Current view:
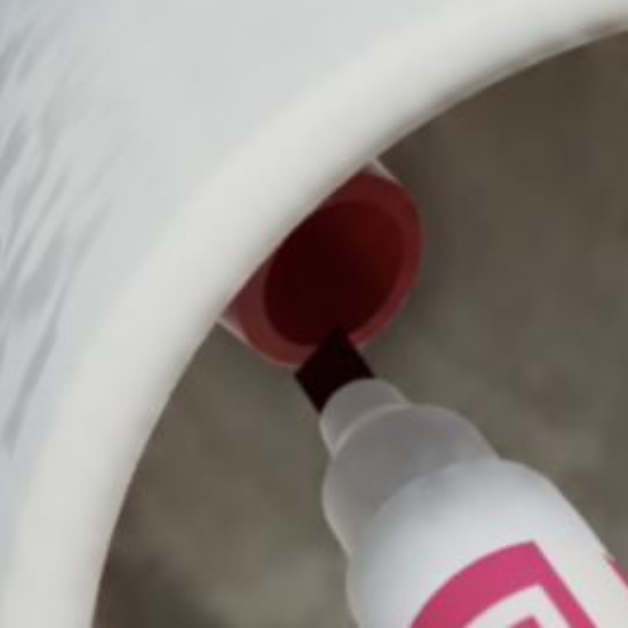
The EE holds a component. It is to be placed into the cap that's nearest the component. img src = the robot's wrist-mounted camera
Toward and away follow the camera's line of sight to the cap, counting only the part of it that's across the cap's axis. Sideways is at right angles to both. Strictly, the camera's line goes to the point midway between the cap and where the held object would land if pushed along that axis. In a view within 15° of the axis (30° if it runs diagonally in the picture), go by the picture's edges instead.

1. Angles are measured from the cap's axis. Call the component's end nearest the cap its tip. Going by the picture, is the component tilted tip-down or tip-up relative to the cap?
tip-up

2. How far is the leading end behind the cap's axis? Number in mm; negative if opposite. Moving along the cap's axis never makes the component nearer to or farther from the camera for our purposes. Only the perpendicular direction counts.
-7.1

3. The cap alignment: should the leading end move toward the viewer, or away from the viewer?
Away

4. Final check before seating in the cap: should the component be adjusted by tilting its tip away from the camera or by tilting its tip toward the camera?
It should be adjusted by tilting its tip 11° toward the camera.

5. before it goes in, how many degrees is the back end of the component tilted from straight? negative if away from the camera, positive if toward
+11°
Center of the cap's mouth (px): (334, 274)
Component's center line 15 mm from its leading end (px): (410, 472)
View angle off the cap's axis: 47°
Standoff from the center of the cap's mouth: 11.1 mm
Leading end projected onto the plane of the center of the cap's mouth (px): (241, 272)
